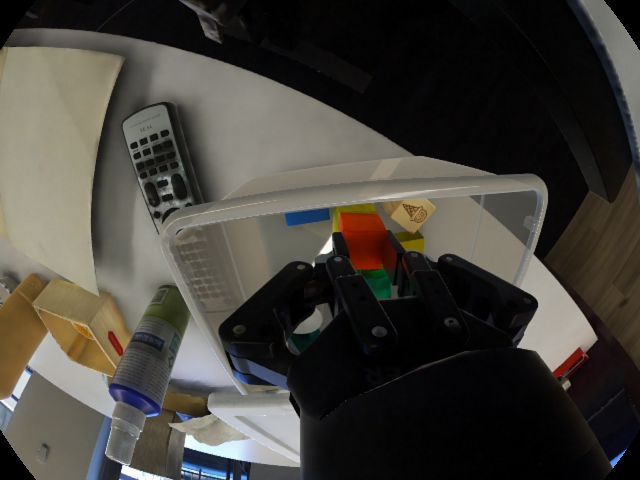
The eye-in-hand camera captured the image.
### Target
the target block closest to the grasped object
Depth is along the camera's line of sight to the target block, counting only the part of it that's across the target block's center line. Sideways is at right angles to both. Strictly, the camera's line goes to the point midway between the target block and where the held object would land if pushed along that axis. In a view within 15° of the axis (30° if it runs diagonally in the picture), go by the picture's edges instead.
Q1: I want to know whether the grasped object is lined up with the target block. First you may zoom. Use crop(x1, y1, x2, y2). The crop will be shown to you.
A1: crop(310, 160, 410, 260)
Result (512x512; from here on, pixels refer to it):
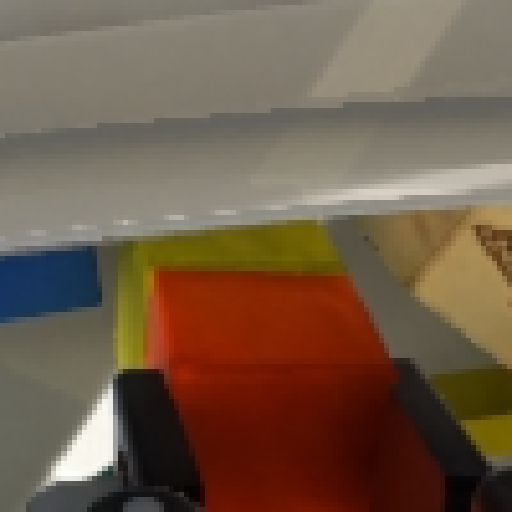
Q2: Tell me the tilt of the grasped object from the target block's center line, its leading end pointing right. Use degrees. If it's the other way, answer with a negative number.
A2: 1
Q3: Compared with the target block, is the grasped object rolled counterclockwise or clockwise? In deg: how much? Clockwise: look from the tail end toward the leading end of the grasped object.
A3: 2 degrees clockwise
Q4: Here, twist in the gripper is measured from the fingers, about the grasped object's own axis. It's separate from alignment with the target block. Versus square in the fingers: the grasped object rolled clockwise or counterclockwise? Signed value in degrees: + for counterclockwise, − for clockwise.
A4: -3
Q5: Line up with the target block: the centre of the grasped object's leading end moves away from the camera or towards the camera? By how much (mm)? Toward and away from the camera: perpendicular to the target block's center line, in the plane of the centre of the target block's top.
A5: 2.2 mm away
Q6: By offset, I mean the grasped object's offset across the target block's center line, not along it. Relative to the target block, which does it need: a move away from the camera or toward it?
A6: away
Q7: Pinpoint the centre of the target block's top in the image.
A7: (242, 360)
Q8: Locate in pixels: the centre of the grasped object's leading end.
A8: (241, 362)
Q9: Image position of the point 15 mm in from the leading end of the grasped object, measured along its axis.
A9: (261, 416)
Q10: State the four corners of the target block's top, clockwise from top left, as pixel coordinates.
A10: (144, 270), (352, 267), (330, 441), (136, 449)
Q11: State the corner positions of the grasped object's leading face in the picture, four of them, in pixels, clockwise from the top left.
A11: (151, 265), (352, 270), (322, 450), (135, 449)
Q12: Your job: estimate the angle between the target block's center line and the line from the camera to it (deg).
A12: 31
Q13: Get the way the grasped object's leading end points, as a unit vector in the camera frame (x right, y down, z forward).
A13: [-0.06, -0.52, 0.85]
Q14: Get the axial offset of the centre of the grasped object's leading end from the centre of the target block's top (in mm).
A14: 4.2
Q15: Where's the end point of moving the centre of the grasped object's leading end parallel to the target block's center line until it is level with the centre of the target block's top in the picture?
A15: (236, 348)
